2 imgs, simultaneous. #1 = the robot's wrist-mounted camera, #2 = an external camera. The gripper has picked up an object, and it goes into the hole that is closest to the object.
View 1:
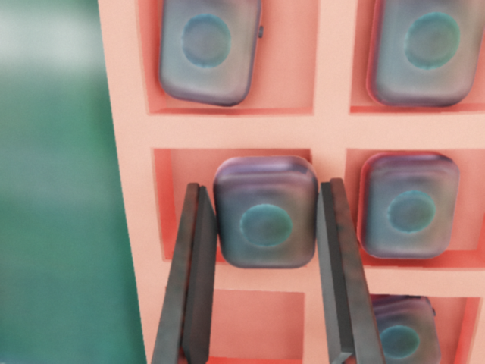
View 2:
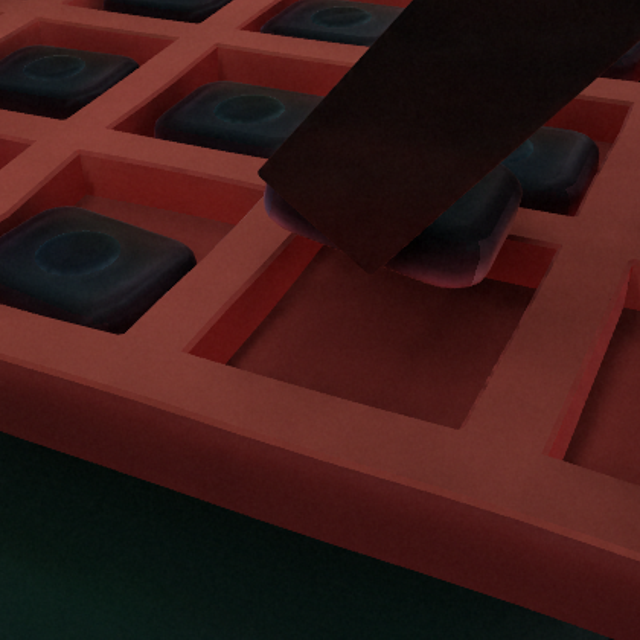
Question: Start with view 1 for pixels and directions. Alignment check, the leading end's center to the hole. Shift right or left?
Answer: Left

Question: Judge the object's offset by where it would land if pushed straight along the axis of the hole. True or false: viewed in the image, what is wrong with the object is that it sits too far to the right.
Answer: True

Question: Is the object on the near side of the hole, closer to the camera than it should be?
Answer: Yes

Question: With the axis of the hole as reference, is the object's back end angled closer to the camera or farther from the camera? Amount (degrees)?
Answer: Farther, 11.4°

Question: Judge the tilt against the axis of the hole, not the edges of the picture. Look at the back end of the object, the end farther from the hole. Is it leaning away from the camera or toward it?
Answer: Away
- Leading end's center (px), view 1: [266, 208]
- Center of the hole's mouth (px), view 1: [232, 209]
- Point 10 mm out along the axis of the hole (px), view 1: [229, 218]
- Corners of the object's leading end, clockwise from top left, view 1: [213, 156], [316, 153], [312, 253], [225, 253]
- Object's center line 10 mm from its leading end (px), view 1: [266, 222]
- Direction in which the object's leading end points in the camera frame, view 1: [0.08, -0.48, 0.87]
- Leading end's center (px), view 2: [387, 215]
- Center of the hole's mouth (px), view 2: [382, 296]
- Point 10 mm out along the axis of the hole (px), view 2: [383, 255]
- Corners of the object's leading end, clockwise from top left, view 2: [316, 141], [520, 212], [472, 305], [247, 219]
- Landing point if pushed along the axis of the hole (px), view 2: [386, 256]
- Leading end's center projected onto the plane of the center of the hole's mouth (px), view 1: [266, 199]
